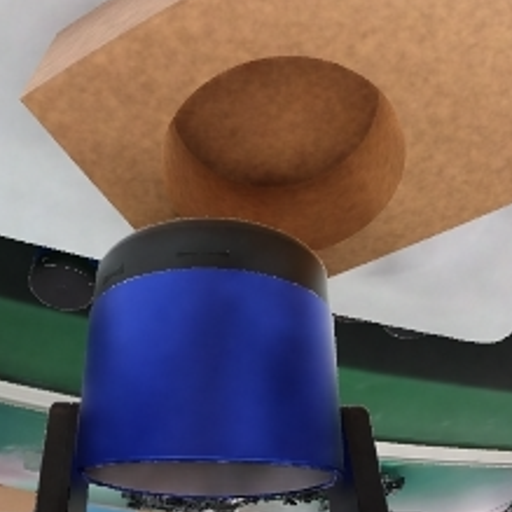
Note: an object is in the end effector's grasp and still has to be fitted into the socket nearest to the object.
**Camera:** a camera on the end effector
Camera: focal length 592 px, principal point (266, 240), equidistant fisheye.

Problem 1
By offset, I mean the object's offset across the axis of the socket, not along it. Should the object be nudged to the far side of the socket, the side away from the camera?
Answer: No

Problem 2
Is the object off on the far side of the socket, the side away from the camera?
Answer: Yes

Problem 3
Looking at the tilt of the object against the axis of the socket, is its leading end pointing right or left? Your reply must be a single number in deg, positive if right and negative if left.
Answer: 2

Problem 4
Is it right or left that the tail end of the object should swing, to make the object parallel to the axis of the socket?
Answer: right

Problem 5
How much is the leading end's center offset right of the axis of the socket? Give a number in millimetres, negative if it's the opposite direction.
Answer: -19.8

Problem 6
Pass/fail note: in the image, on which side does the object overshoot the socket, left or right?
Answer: Left

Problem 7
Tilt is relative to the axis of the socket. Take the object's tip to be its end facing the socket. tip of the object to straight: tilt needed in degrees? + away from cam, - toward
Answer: +15°

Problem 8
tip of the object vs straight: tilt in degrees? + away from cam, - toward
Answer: -15°
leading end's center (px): (212, 270)
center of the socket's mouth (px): (284, 168)
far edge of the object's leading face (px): (220, 314)
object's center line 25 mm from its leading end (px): (210, 363)
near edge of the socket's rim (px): (284, 55)
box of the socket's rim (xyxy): [160, 56, 405, 256]
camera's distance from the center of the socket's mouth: 14.8 cm
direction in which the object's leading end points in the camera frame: [-0.03, -0.85, 0.53]
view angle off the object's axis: 61 deg
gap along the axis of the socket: 13.6 mm
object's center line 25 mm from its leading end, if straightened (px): (211, 349)
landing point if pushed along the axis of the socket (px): (212, 235)
